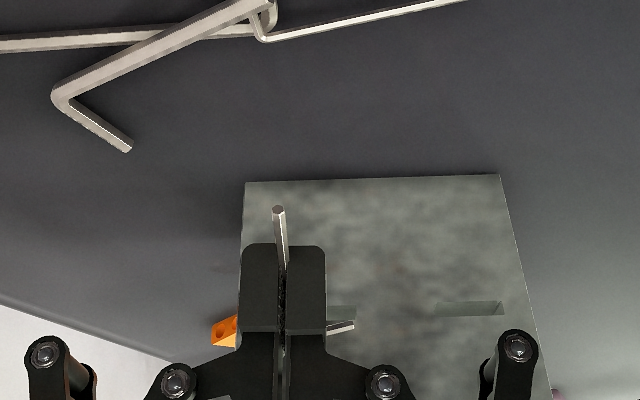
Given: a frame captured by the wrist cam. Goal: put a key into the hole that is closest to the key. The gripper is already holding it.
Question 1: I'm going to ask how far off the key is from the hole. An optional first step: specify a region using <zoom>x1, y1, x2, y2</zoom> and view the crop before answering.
<zoom>210, 170, 440, 400</zoom>
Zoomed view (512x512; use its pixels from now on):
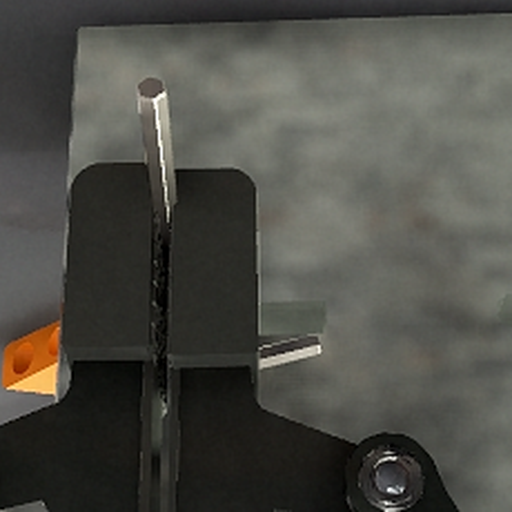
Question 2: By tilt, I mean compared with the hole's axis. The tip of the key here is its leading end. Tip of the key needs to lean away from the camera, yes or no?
Yes
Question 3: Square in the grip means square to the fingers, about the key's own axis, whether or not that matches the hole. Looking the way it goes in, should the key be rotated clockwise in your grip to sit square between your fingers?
Yes
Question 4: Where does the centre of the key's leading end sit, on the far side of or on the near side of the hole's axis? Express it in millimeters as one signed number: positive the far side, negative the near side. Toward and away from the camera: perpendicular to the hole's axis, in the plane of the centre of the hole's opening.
-6.9
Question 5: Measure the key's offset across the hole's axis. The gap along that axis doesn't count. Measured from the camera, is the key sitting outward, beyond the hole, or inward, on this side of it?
Inward
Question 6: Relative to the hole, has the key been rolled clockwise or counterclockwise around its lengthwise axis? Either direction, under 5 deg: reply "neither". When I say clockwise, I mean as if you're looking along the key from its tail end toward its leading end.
Counterclockwise
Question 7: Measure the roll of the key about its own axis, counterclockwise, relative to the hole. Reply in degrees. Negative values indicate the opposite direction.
13.4
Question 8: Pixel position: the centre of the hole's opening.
(249, 319)
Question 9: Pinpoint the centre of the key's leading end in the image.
(250, 365)
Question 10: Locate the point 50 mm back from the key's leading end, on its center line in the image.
(244, 108)
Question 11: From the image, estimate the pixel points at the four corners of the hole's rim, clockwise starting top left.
(172, 305), (325, 300), (327, 333), (171, 338)
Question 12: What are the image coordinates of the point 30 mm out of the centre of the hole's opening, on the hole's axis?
(243, 206)
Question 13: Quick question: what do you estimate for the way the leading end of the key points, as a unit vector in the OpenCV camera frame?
[0.01, 0.62, 0.79]
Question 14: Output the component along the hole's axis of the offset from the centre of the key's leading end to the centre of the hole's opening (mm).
3.1 mm
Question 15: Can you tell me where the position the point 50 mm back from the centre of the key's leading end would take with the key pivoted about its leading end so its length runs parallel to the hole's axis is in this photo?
(239, 154)
